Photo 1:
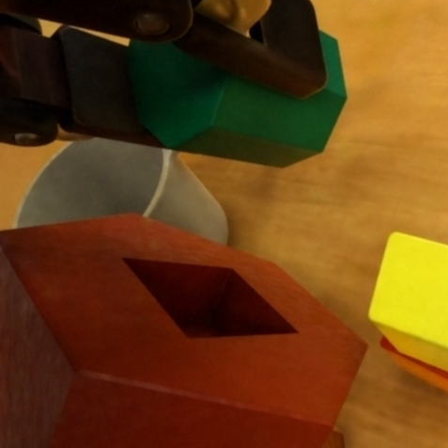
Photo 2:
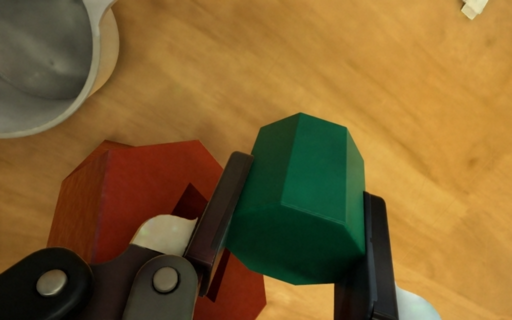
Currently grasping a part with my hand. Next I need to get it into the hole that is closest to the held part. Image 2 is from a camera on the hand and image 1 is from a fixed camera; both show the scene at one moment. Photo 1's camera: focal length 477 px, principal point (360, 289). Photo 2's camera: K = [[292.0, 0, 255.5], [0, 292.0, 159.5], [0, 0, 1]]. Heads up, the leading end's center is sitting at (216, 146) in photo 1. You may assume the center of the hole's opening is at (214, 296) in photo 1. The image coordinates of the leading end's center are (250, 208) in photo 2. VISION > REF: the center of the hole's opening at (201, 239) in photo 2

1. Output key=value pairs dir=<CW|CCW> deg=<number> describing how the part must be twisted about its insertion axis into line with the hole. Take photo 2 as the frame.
dir=CW deg=5
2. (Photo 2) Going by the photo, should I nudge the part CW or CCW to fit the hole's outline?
Nudge it 5° CW.
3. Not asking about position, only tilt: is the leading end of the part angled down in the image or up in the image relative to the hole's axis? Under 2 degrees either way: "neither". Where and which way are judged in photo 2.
Up
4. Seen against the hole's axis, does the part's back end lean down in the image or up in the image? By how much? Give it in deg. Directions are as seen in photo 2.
Down, 7 degrees
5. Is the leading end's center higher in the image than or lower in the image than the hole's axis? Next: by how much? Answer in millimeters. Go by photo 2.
Higher, 5 mm
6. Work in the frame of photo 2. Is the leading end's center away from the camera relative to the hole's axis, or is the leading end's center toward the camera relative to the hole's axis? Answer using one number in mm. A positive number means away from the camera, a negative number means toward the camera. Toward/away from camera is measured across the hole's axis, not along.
-15
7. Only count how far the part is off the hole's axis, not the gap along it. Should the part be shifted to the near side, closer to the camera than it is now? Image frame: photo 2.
No
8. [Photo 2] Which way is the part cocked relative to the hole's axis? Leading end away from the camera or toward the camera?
Away
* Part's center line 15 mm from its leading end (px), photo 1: (235, 92)
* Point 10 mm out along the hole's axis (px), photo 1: (227, 267)
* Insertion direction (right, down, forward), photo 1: [-0.46, 0.84, 0.29]
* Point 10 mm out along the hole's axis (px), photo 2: (217, 233)
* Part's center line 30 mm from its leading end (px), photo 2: (332, 191)
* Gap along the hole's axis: 39 mm
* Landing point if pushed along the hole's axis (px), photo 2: (174, 236)
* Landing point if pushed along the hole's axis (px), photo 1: (166, 272)
